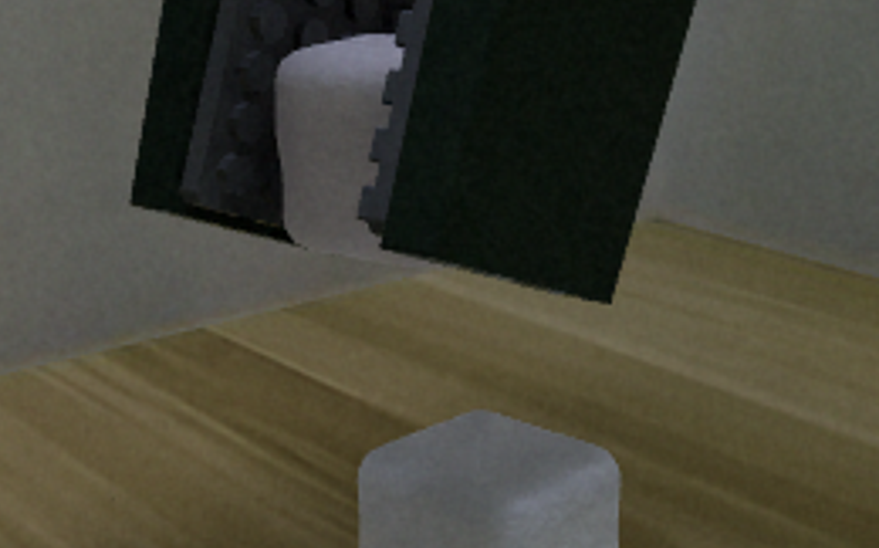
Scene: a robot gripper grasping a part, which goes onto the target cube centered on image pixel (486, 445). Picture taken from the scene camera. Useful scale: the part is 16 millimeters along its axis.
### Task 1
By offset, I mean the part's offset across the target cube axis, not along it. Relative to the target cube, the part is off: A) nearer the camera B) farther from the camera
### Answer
B
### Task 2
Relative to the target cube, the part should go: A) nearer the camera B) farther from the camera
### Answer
A
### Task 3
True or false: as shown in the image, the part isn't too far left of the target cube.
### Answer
False
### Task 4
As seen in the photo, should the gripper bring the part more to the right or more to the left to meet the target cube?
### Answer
It should bring it more to the right.
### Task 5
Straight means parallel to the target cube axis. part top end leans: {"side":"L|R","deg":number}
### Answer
{"side":"L","deg":1.6}
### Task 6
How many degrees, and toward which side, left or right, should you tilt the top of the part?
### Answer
1.6 degrees, right
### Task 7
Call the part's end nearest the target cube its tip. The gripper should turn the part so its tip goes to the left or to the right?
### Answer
So the tip goes to the left.
